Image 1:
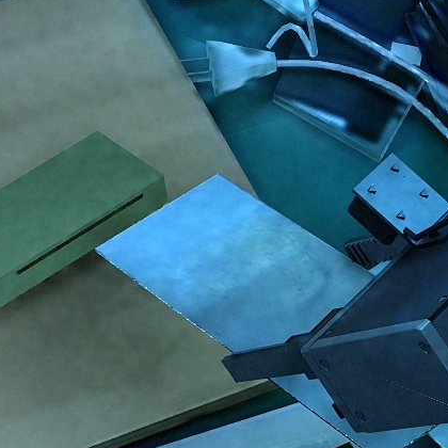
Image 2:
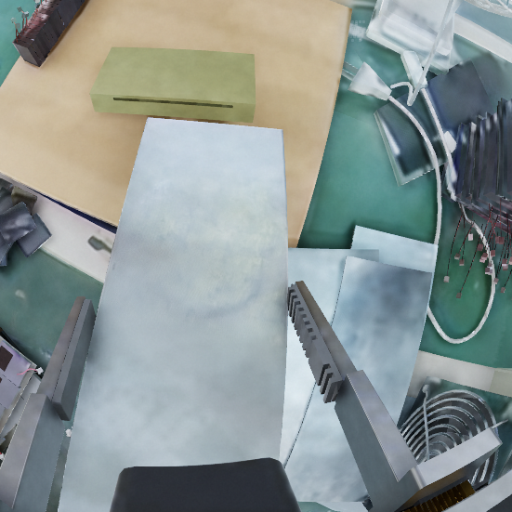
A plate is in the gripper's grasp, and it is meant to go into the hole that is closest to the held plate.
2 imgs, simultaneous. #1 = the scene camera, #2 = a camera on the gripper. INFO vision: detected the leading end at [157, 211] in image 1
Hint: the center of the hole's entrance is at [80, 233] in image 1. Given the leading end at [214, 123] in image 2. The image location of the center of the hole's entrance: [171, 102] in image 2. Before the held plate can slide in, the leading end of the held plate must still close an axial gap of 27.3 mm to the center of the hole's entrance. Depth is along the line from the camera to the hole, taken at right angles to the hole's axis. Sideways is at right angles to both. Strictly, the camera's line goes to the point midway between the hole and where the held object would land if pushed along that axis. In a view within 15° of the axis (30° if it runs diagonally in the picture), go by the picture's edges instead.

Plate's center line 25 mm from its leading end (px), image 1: [188, 233]
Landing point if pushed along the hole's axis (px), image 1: [123, 188]
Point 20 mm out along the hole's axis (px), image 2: [166, 124]
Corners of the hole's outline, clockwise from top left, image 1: [16, 271], [142, 193], [143, 197], [17, 275]
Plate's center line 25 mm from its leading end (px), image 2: [211, 157]
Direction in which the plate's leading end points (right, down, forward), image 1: [-0.58, -0.42, 0.70]
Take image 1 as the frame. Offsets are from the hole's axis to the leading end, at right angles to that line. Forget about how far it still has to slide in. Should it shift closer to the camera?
Yes
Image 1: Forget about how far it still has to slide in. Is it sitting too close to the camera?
No
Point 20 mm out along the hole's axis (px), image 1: [104, 251]
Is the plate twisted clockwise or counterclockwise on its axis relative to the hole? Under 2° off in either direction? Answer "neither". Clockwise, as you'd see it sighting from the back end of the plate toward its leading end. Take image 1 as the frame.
neither
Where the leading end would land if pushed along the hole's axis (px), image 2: [217, 92]
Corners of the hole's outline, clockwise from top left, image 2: [113, 97], [233, 105], [232, 108], [113, 100]
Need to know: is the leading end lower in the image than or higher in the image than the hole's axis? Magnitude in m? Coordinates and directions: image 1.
0.0313 m higher
